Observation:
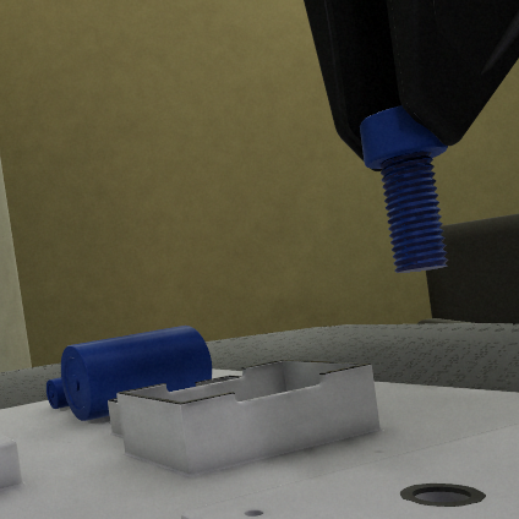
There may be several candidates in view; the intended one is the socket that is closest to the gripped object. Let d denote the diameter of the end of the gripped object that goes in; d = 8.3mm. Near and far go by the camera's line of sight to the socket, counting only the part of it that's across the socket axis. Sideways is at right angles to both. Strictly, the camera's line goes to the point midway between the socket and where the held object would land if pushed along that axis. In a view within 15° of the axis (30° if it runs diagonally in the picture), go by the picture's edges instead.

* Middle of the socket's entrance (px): (441, 494)
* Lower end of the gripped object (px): (421, 269)
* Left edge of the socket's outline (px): (412, 493)
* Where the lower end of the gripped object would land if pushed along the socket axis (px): (450, 491)

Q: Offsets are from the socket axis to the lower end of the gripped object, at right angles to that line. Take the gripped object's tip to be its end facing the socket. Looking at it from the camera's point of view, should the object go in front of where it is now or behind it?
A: front

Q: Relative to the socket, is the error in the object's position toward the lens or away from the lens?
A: Away from the lens

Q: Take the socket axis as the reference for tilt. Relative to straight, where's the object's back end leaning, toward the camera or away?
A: It's leaning away from the camera.

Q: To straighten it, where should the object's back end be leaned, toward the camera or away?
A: It should be leaned toward the camera.
